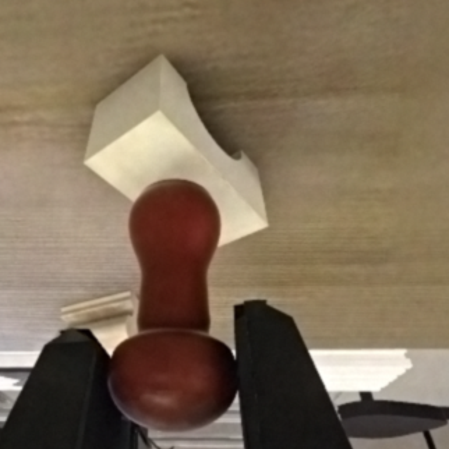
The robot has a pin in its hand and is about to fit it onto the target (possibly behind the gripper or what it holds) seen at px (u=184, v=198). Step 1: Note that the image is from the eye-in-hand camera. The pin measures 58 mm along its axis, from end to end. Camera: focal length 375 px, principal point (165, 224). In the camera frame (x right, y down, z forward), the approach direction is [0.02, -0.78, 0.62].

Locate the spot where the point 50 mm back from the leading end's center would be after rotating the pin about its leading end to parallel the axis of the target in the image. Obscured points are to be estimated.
(173, 383)
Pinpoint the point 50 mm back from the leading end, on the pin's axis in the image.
(172, 387)
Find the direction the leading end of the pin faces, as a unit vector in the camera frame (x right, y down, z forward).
[0.02, -0.82, 0.58]
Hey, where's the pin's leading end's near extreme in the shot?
(174, 176)
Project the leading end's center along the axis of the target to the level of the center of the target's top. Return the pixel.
(175, 179)
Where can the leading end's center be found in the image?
(174, 203)
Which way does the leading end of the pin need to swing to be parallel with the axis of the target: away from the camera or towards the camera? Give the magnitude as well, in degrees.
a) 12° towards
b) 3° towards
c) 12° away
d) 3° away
d
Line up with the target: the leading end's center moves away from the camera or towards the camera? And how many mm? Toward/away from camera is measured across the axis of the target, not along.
away, 8 mm
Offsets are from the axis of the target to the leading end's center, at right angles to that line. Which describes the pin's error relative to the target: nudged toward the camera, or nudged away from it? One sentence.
It's nudged toward the camera.
